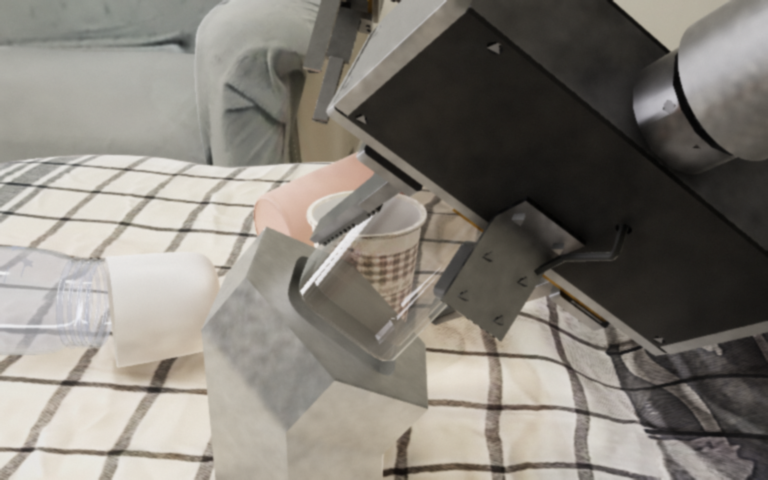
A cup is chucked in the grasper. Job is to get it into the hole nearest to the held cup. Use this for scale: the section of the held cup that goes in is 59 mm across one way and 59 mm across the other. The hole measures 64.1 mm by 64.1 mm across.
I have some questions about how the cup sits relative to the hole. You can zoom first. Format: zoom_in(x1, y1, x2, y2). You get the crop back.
zoom_in(210, 110, 520, 420)
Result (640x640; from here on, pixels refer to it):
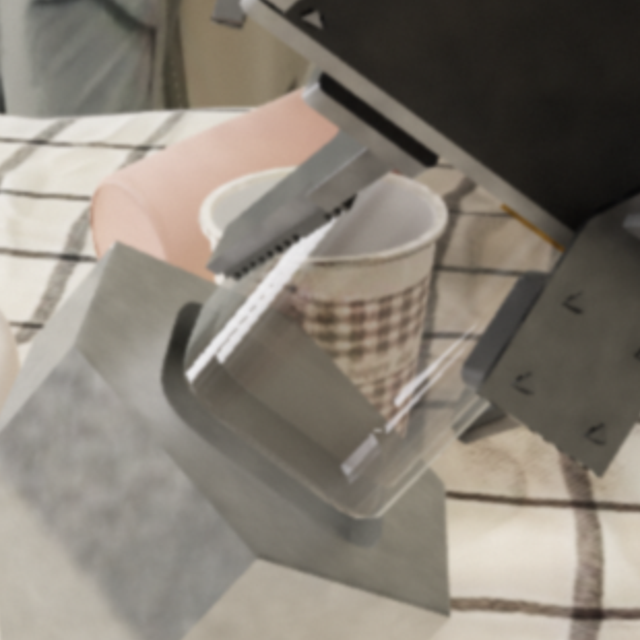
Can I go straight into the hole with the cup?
No. Twist the cup 3 degrees anticlockwise, as seen from its rear end. Then slide it straight in.
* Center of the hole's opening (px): x=278, y=419
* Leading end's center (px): x=285, y=412
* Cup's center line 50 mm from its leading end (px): x=421, y=257
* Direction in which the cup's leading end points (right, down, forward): [-0.63, 0.72, 0.29]
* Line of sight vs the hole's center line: 67 degrees
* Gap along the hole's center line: 2.3 mm
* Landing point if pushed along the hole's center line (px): x=279, y=418
